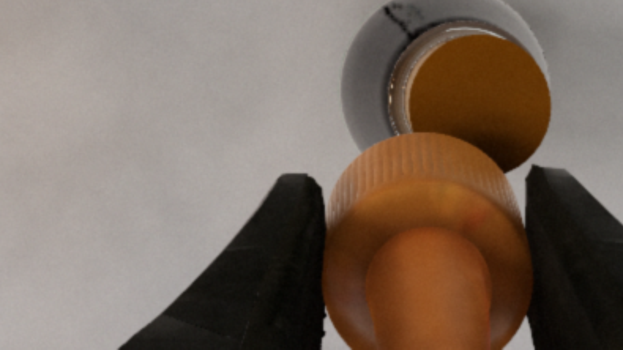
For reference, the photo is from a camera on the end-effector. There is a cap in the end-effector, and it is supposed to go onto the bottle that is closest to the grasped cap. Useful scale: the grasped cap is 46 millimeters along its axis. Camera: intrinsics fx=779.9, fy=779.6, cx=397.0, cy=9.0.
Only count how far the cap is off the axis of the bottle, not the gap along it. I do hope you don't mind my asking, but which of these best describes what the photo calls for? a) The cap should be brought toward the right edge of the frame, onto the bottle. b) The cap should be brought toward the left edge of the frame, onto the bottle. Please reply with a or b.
a
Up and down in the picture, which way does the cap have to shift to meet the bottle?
Up
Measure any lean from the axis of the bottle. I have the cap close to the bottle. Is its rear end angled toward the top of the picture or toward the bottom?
Bottom
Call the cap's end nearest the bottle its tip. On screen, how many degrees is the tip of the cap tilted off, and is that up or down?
11°, up
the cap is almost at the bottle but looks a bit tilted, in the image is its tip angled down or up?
its tip is angled up.
